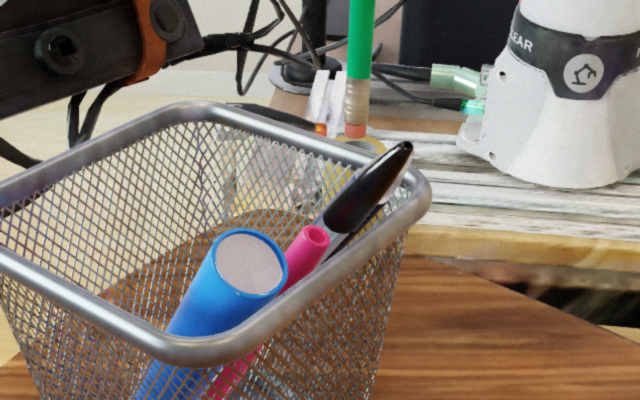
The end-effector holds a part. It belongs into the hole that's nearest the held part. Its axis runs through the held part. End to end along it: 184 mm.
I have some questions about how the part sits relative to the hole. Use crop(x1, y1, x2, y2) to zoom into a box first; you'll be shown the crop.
crop(260, 60, 390, 190)
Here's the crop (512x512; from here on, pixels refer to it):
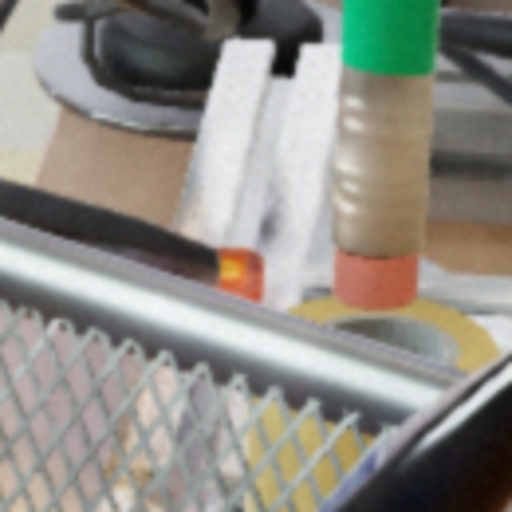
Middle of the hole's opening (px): [373, 353]
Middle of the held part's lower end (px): [374, 301]
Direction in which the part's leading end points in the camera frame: [-0.04, 0.89, 0.46]
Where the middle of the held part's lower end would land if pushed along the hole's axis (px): [372, 353]
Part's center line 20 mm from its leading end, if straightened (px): [378, 121]

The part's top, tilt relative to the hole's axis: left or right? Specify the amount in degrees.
2 deg right

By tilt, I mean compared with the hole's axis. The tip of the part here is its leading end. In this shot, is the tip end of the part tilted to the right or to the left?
It's tilted to the left.
